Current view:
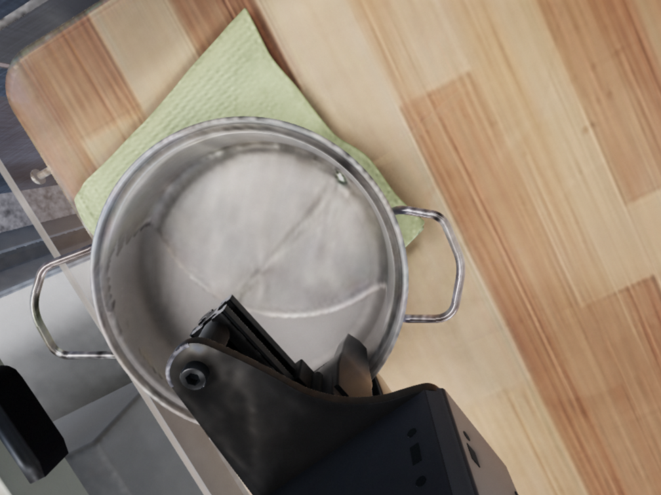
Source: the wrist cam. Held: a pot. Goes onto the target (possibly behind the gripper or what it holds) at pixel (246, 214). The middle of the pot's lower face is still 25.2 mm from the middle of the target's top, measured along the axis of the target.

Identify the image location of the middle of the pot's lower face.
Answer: (264, 266)
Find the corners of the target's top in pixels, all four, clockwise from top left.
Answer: (242, 7), (441, 222), (248, 393), (60, 207)
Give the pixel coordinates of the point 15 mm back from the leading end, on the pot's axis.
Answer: (256, 273)
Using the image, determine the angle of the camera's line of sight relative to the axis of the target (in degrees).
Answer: 16
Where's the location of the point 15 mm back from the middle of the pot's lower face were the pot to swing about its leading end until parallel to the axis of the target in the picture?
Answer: (255, 277)
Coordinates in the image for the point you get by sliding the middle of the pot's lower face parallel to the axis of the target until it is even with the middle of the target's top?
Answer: (277, 251)
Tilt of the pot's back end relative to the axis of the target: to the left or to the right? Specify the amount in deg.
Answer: 1° right
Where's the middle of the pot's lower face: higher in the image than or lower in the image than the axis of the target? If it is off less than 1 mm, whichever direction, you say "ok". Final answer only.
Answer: lower
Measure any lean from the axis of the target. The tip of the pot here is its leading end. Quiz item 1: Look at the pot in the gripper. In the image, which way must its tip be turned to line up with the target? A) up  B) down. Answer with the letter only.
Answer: A
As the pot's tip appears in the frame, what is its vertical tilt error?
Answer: Tip tilted down
